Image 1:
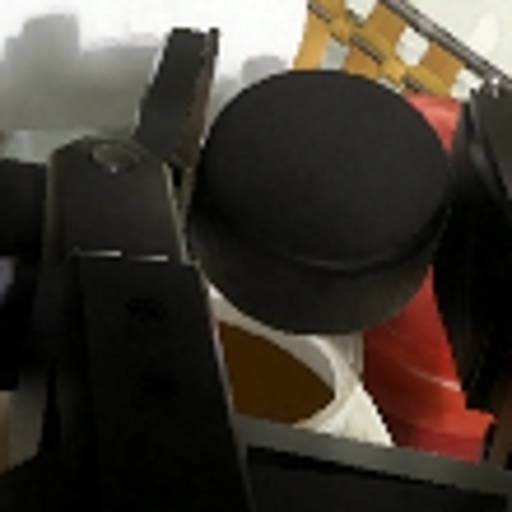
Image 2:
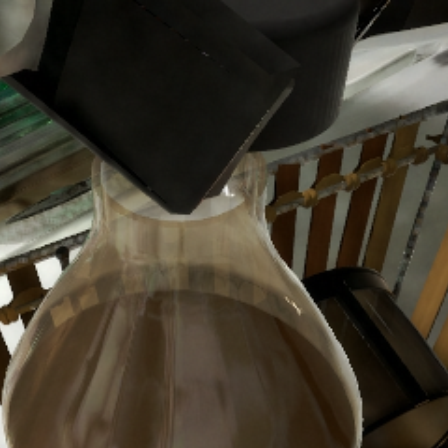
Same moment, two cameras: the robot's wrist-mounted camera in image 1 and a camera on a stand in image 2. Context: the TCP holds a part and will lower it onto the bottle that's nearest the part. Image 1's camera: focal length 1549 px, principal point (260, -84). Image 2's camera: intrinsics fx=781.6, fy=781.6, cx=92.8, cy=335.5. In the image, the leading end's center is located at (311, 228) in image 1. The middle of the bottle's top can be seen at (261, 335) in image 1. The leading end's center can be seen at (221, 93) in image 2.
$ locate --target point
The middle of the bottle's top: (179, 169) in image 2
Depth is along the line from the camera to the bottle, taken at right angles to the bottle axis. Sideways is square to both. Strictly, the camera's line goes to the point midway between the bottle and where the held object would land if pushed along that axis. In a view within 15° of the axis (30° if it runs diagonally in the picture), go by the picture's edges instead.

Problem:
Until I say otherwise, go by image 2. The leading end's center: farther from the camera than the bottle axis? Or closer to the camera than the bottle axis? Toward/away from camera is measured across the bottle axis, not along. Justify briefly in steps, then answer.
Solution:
Image 2: leading end at (221, 93), bottle at (179, 169)
Image 1: leading end at (311, 228), bottle at (261, 335)
Let g be the gap along the axis, d the offset away from image 2's camera, and s the offset to the right in image 2
s ≈ 5.2 mm
In image 2 it looks 9.4 mm out along the axis: 0.81 g + 0.58 d - 0.02 s = 9.4
In image 1 it looks 13.8 mm out along the axis: 0.54 g - 0.58 d + 0.61 s = 13.8
Solving: g = 14.9 mm, d = -4.4 mm
Answer: closer

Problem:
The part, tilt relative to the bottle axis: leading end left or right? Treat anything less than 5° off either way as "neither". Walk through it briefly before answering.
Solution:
Leading end at (221, 93)
10 mm back along its center line: (230, 14)
If it were straight, that would be at (226, 17)
The difference has a component of 4.7 px right
At about 8.58 px/mm, that's 4.7 / 8.58 = 0.5 mm
Its upper end leans asin(0.5 / 10) = 3° that way, so its leading end points left
Answer: neither

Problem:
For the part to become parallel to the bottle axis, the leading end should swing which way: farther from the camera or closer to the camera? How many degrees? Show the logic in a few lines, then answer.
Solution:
Leading end at (221, 93)
10 mm back along its center line: (230, 14)
If it were straight, that would be at (226, 17)
The difference has a component of 3.4 px farther from the camera
At about 3.96 px/mm, that's 3.4 / 3.96 = 0.9 mm
Its upper end leans asin(0.9 / 10) = 5° that way, so its leading end points closer to the camera
Answer: farther, 5°

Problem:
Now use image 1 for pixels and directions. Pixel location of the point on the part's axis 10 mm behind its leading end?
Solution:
(326, 179)

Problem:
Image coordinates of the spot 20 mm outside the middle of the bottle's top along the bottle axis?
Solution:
(305, 249)

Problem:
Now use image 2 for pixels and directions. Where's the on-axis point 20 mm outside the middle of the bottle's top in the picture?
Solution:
(182, 38)

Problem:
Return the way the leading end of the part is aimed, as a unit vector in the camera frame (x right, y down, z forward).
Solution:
[0.00, 0.73, 0.68]

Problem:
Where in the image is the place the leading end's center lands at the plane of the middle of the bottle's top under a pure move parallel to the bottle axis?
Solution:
(215, 188)

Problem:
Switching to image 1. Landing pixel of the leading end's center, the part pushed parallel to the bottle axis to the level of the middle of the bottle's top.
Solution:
(279, 292)
